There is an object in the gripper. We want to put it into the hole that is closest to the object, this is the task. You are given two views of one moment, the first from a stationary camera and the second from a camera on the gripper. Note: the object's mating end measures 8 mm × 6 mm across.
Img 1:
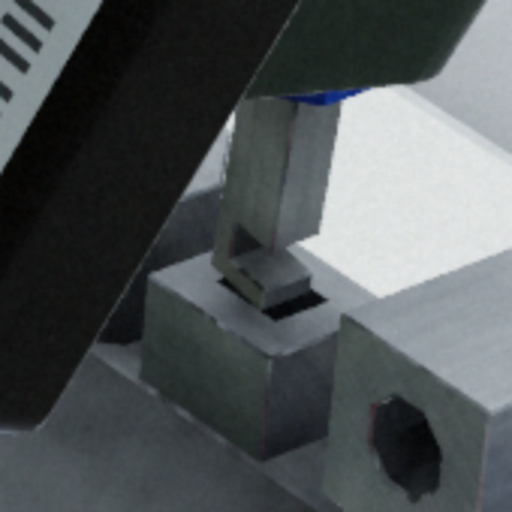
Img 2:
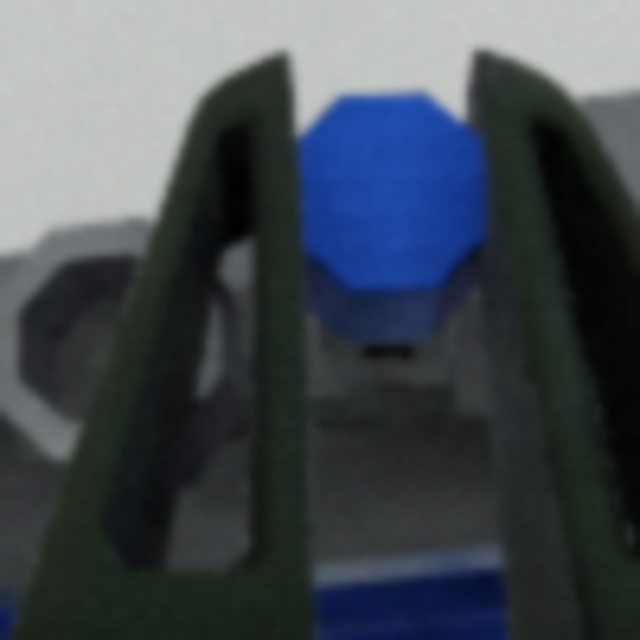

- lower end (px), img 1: (259, 279)
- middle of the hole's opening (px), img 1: (272, 291)
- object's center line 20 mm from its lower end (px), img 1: (288, 107)
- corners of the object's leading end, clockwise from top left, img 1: (208, 265), (258, 246), (311, 293), (260, 312)
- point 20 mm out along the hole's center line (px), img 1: (289, 105)
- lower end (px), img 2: (373, 334)
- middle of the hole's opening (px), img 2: (359, 316)
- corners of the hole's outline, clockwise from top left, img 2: (315, 290), (398, 280), (405, 342), (320, 352)
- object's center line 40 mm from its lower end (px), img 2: (387, 198)
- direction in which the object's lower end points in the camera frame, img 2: [0.08, 0.35, 0.93]
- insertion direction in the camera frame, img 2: [0.21, 0.37, 0.90]
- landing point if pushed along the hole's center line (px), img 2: (376, 343)
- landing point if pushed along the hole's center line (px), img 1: (257, 307)
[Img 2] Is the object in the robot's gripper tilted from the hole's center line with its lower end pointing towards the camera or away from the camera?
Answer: away
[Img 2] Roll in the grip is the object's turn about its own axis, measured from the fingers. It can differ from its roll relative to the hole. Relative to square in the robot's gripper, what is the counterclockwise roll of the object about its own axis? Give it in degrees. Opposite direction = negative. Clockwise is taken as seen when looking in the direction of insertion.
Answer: 1
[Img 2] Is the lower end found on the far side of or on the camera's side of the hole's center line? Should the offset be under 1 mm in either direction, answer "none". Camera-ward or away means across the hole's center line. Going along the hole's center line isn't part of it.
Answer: camera's side
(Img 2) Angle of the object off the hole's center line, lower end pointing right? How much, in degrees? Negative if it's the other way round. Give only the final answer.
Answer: -7
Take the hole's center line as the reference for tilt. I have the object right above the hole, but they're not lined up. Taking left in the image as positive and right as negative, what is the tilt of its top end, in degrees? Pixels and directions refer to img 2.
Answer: -7°
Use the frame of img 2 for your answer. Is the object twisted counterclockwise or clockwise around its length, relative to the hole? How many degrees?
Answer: clockwise, 2°
